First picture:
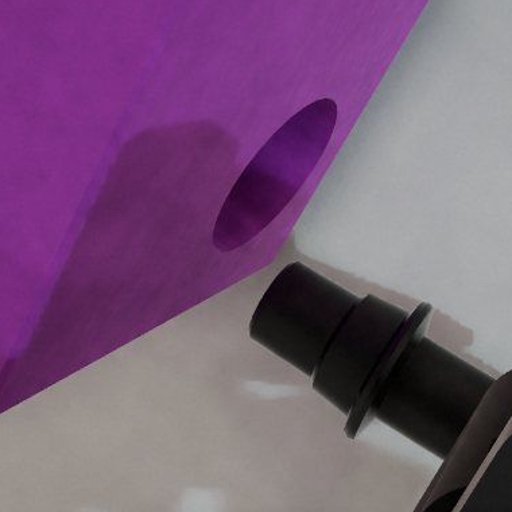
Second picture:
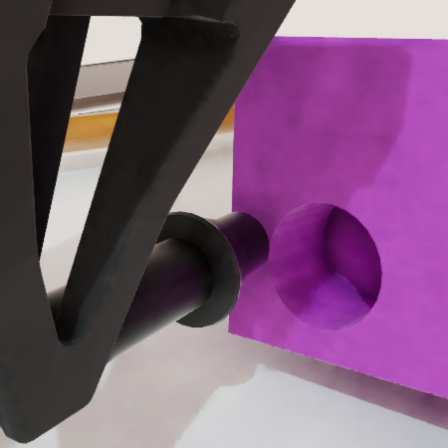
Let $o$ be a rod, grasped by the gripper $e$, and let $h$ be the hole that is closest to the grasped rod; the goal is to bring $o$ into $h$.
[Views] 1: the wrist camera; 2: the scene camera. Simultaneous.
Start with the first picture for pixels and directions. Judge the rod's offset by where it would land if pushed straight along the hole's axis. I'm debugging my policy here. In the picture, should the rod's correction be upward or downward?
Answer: Upward
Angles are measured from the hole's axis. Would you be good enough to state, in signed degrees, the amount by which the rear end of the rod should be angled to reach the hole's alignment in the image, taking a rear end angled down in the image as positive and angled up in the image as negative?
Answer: +7°
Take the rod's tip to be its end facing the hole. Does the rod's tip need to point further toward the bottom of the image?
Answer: No
